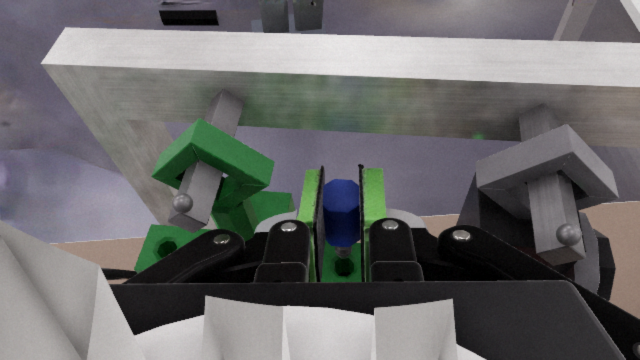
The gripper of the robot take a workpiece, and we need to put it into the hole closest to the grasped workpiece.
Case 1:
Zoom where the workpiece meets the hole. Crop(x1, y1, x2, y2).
crop(280, 190, 400, 310)
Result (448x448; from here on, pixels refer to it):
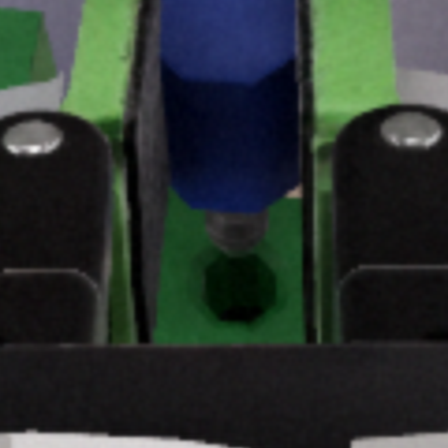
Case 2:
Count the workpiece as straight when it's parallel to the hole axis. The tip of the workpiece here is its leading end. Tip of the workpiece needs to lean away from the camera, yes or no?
Yes
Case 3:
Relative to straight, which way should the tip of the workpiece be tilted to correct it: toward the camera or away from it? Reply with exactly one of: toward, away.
away
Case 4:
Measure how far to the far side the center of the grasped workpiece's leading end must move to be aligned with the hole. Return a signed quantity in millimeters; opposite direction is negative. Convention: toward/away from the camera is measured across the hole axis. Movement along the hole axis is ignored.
2.8
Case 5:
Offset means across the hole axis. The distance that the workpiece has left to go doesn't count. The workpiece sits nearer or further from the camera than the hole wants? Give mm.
Nearer, 2.8 mm.
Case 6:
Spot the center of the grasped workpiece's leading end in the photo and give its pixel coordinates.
(237,244)
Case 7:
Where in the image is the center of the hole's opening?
(238,281)
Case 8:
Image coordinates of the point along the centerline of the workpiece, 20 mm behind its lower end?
(232,133)
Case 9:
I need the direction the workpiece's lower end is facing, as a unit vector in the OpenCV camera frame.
[0.06, 0.68, 0.73]
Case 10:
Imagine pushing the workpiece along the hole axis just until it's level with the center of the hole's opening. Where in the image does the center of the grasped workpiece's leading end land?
(242,303)
